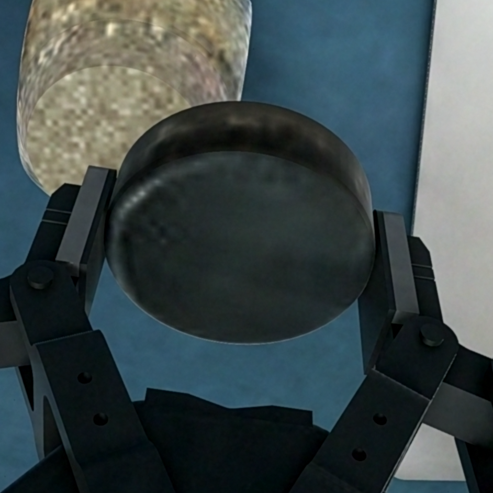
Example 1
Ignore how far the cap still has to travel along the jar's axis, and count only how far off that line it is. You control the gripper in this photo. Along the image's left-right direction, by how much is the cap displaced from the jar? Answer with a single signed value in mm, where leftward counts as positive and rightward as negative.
-36.8 mm
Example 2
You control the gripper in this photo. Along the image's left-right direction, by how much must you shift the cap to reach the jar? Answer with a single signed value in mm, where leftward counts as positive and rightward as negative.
+36.8 mm
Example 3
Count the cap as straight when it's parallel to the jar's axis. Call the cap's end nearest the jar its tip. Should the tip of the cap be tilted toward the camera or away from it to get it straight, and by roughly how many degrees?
Away from the camera, 10°
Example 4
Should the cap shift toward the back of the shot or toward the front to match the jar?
Toward the back
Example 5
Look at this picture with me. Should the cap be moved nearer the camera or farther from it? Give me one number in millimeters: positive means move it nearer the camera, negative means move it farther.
-10.7 mm
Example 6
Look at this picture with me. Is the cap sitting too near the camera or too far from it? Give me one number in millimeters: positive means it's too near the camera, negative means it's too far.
+10.7 mm
